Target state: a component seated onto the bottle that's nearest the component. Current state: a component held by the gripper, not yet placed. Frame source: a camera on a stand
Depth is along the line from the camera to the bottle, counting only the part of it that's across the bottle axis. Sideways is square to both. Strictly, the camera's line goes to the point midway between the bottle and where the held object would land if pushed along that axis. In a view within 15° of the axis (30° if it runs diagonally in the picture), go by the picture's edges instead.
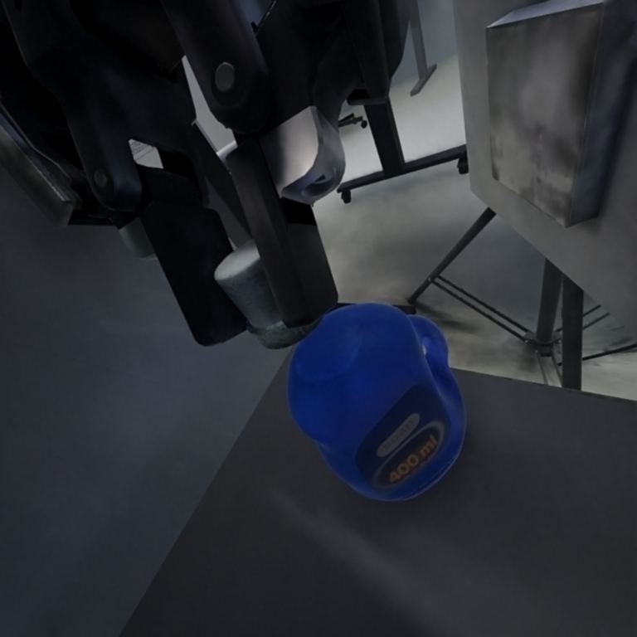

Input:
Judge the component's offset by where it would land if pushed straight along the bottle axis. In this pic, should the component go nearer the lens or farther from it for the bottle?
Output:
Nearer
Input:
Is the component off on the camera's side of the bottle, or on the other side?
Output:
the other side
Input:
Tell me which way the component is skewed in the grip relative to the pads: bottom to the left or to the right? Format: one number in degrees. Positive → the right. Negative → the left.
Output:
0.9
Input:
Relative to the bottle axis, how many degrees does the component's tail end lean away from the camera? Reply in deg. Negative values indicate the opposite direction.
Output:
3.2
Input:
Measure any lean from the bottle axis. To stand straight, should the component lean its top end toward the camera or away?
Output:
toward
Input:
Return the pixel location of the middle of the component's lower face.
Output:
(292, 318)
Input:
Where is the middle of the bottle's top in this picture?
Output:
(330, 328)
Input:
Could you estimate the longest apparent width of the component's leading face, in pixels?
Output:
81
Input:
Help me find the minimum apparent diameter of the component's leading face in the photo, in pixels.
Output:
43
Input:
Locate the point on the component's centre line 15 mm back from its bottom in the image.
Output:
(265, 282)
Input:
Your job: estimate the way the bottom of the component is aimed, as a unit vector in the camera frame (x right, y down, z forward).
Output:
[0.46, 0.67, 0.58]
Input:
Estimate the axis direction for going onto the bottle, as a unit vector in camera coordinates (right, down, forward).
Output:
[0.46, 0.63, 0.62]
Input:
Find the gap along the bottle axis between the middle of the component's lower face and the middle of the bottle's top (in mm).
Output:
9
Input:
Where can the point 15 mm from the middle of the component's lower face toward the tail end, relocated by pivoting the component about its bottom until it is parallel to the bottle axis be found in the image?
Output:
(264, 284)
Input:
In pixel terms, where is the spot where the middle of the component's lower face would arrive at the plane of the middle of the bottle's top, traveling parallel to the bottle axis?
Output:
(305, 334)
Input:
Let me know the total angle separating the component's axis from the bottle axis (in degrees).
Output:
3.4
